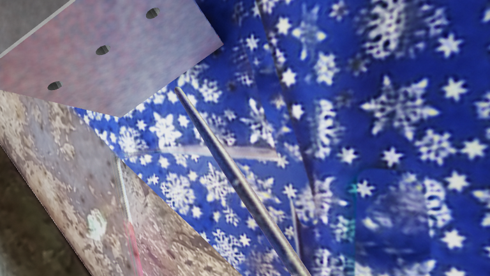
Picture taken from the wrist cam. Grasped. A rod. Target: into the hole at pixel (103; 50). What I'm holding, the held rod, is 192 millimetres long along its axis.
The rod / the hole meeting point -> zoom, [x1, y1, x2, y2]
[80, 0, 300, 220]
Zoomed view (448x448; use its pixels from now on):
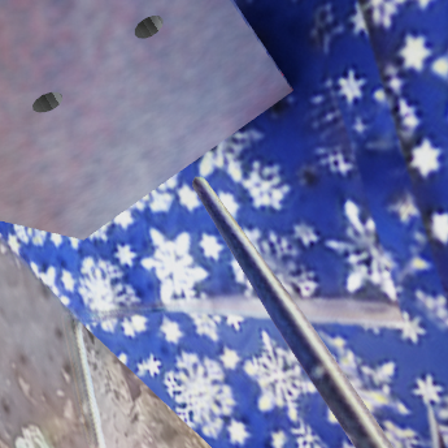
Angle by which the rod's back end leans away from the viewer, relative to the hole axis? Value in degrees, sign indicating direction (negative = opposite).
-6
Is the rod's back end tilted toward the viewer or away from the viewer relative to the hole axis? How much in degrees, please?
6 degrees toward
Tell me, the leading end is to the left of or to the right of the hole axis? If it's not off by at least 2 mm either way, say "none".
Right
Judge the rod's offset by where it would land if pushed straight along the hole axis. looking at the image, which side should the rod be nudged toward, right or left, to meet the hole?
left
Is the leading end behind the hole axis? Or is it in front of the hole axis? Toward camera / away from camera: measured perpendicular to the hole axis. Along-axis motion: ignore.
Behind
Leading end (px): [194, 176]
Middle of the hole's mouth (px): [47, 102]
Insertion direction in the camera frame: [-0.54, -0.83, 0.14]
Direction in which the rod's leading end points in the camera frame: [-0.55, -0.80, 0.25]
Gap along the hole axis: 23.6 mm
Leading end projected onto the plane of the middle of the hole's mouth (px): [124, 64]
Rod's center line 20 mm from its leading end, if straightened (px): [258, 277]
